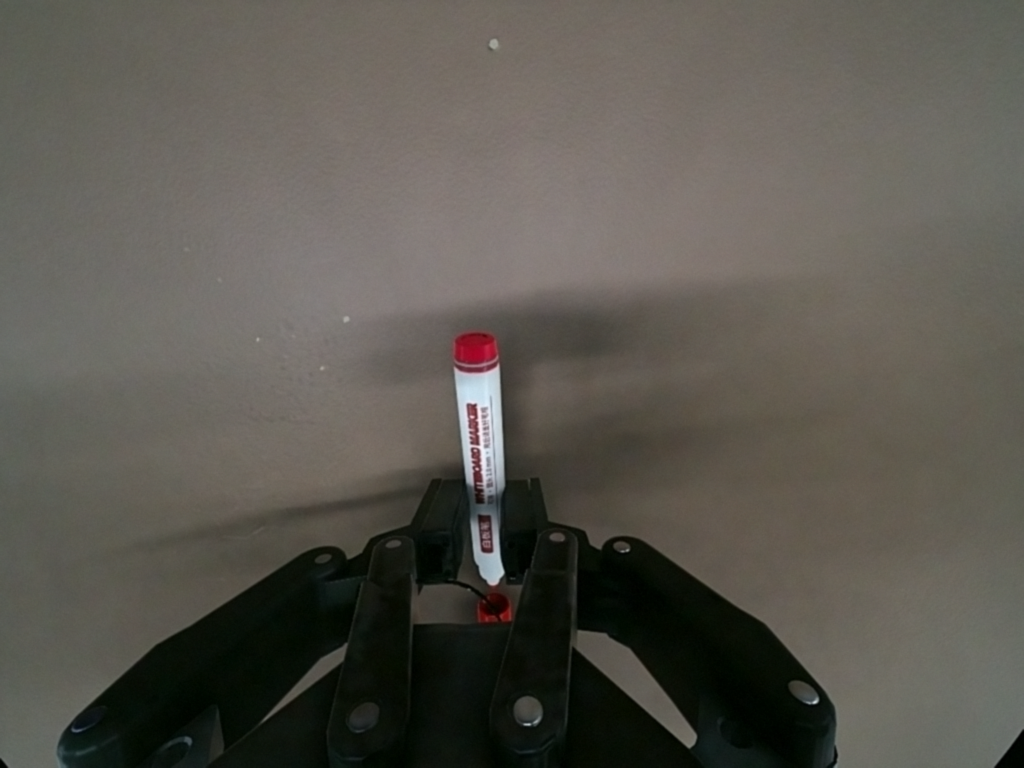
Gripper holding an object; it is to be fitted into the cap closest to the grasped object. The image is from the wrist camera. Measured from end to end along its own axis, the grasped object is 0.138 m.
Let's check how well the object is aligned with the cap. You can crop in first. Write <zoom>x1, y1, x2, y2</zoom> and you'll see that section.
<zoom>430, 520, 540, 630</zoom>
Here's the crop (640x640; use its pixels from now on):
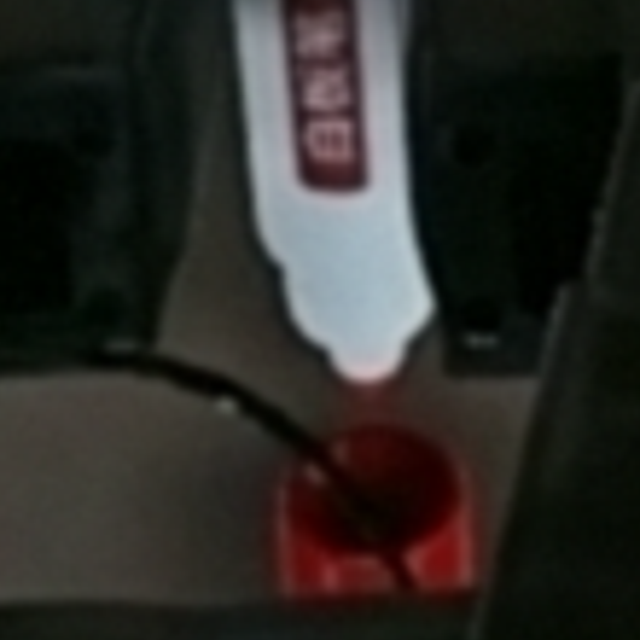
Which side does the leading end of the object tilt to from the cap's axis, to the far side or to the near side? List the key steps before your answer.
Leading end at (370, 389)
30 mm back along its center line: (352, 158)
If it were straight, that would be at (360, 90)
The difference has a component of 56.2 px to the near side
At about 7.13 px/mm, that's 56.2 / 7.13 = 7.9 mm
Its back end leans asin(7.9 / 30) = 15° that way, so its leading end points to the far side
Answer: far side
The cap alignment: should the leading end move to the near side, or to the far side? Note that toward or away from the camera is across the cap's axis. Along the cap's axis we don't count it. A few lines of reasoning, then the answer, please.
Leading end at (370, 389), cap at (373, 489)
Gap along the axis ≈ 9.1 mm
Pushed straight in, it lands at (373, 476)
Its miss has a component of 13.0 px to the far side
Scale that way ≈ 8.44 px/mm
Offset = 13.0 / 8.44 = 1.5 mm
Answer: near side
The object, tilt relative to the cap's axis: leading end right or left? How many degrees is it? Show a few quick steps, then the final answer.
Leading end at (370, 389)
30 mm back along its center line: (352, 158)
If it were straight, that would be at (360, 90)
The difference has a component of 9.3 px left
At about 11.8 px/mm, that's 9.3 / 11.8 = 0.8 mm
Its back end leans asin(0.8 / 30) = 2° that way, so its leading end points right
Answer: right, 2°
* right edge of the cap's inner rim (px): (450, 484)
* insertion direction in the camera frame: [0.02, 0.98, 0.22]
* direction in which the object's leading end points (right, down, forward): [0.03, 0.88, 0.47]
